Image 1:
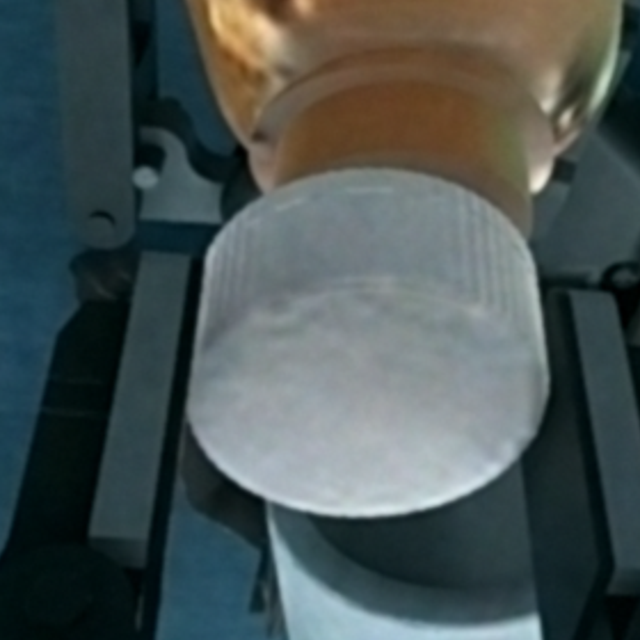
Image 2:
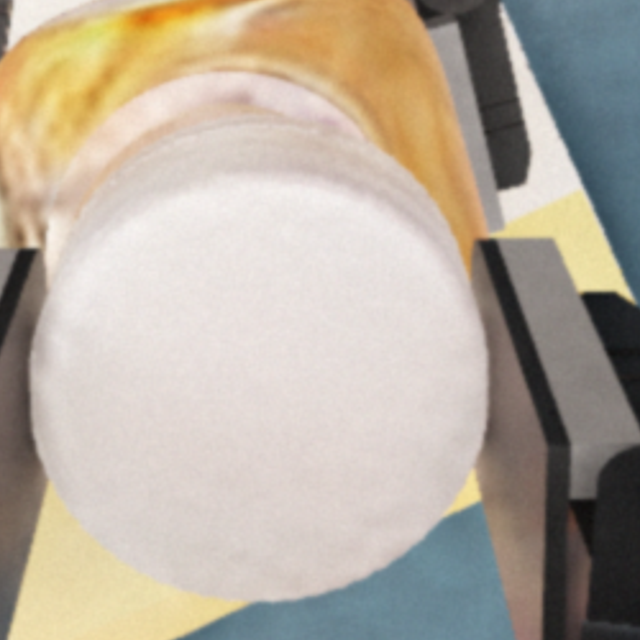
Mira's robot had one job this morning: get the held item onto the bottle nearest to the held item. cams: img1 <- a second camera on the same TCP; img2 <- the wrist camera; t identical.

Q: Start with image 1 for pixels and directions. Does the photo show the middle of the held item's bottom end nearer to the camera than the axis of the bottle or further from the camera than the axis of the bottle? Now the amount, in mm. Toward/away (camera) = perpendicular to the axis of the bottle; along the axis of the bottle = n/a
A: nearer, 2.2 mm

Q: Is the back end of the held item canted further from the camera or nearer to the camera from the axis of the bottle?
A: nearer

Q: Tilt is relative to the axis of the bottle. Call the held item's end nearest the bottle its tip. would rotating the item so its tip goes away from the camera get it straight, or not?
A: no

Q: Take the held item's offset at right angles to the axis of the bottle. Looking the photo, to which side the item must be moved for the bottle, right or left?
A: Right

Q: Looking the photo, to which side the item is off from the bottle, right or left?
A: Left

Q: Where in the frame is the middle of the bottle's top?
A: (400, 228)

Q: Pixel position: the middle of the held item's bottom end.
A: (369, 292)

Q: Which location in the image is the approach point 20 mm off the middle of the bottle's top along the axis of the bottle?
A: (398, 379)

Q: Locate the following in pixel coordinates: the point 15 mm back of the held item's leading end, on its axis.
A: (368, 395)

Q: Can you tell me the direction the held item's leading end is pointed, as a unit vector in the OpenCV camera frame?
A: [-0.07, -0.57, 0.82]

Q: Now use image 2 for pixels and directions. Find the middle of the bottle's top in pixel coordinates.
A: (224, 273)

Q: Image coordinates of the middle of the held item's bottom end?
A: (261, 312)

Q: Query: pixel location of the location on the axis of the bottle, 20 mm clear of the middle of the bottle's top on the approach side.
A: (215, 317)

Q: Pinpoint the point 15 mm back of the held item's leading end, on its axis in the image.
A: (260, 389)

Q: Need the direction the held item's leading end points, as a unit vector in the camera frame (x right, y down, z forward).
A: [-0.03, -0.20, 0.98]

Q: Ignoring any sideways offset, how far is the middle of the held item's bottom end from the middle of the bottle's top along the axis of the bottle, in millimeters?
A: 10.1 mm

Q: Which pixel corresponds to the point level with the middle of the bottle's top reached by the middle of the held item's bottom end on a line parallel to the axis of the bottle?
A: (262, 290)

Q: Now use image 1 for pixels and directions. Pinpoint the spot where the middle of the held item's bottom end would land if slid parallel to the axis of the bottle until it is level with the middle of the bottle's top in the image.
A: (371, 218)

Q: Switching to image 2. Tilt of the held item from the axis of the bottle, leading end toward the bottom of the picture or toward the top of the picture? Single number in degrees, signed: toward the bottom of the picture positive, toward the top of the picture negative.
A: -13

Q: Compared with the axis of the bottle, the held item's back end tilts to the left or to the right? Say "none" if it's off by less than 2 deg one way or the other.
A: none
